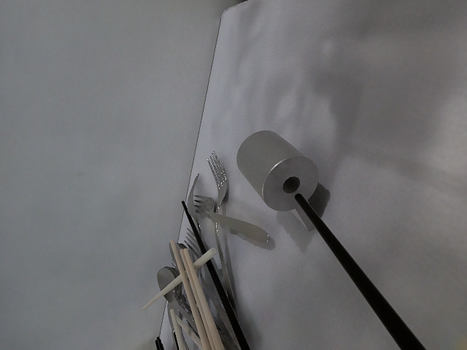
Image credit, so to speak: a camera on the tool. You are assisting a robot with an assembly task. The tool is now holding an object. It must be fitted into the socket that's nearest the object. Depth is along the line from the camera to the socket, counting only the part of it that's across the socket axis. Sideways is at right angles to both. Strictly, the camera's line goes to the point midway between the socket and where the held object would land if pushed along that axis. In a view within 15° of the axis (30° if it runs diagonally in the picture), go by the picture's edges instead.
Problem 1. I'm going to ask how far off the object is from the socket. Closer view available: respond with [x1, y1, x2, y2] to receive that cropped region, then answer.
[270, 150, 370, 250]
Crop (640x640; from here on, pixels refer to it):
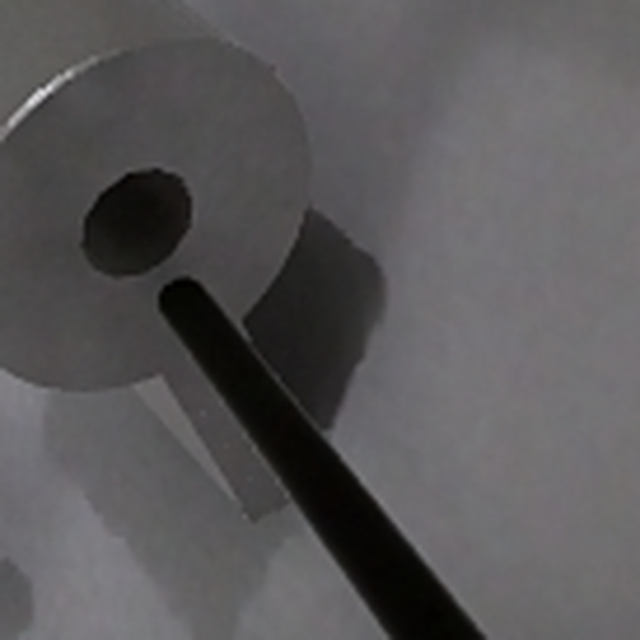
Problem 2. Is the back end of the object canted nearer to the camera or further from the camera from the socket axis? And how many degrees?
7° nearer
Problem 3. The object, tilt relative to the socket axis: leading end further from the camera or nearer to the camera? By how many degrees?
7° further
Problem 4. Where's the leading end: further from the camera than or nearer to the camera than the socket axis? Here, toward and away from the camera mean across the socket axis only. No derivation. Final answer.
further
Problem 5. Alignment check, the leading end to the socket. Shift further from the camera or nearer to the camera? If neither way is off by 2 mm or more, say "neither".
nearer
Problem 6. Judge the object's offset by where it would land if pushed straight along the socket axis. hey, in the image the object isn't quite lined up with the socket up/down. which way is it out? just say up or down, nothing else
down
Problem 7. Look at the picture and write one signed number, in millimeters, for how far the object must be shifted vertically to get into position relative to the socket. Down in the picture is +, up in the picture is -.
-1.9 mm
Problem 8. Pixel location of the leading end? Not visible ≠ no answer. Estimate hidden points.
(177, 294)
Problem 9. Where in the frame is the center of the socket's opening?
(137, 224)
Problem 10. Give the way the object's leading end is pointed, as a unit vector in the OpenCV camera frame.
[-0.19, -0.43, 0.88]
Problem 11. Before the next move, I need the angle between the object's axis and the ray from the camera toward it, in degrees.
38
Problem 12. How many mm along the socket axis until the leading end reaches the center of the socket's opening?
2.7 mm
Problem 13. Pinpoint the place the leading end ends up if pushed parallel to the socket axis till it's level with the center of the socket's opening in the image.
(162, 279)
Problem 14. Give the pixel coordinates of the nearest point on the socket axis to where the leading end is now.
(152, 238)
